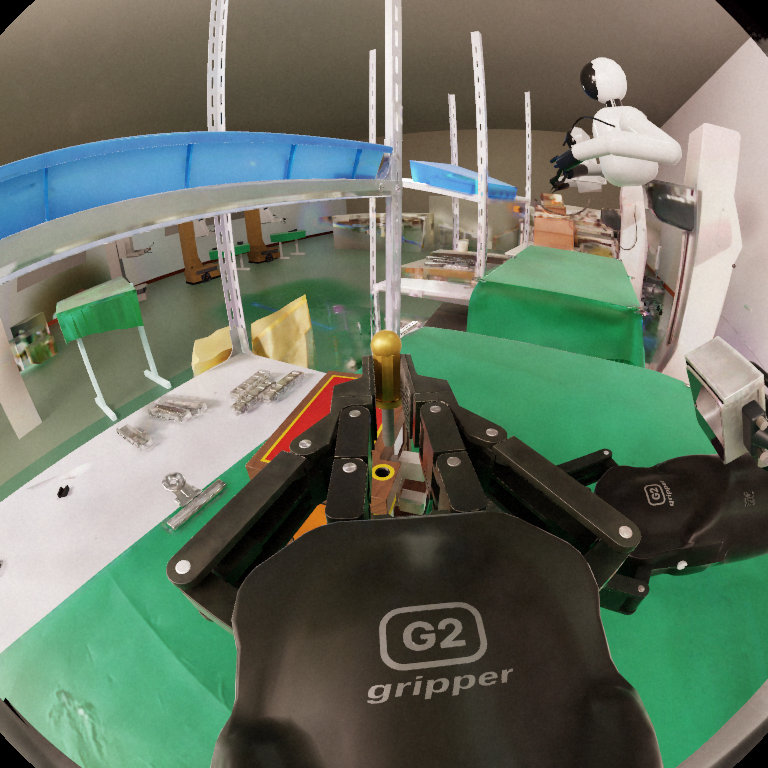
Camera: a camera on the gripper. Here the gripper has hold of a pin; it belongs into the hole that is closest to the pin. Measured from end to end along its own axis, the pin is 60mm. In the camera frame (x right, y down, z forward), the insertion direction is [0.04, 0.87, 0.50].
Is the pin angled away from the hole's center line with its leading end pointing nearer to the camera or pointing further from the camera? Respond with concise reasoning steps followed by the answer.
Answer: If it were straight, the pin would be seen about 50° from end-on
It's seen about 57° from end-on
Its top leans 57 - 50 = 7° further from the camera, so its leading end points nearer to the camera
Final answer: Nearer
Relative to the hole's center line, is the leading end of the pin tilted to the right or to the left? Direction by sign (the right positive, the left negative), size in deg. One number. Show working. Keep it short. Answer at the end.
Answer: Leading end at [388, 445]
50 mm back along its center line: [386, 351]
If it were straight, that would be at [385, 356]
The difference has a component of 1.4 px to the right
At about 2.25 px/mm, that's 1.4 / 2.25 = 0.6 mm
Its top leans asin(0.6 / 50) = 1° that way, so its leading end points to the left
Final answer: -1
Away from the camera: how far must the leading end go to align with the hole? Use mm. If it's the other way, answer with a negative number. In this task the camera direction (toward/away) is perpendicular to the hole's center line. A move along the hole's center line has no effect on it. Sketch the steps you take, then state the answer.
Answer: Leading end at [388, 445], hole at [382, 472]
Gap along the axis ≈ 20.4 mm
Pushed straight in, it lands at [389, 473]
Its miss has a component of 2.2 px nearer to the camera
Scale that way ≈ 1.26 px/mm
Offset = 2.2 / 1.26 = 1.7 mm
Final answer: 1.7
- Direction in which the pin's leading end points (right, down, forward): [0.03, 0.92, 0.39]
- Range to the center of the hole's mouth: 19.8 cm
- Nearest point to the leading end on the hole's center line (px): [380, 443]
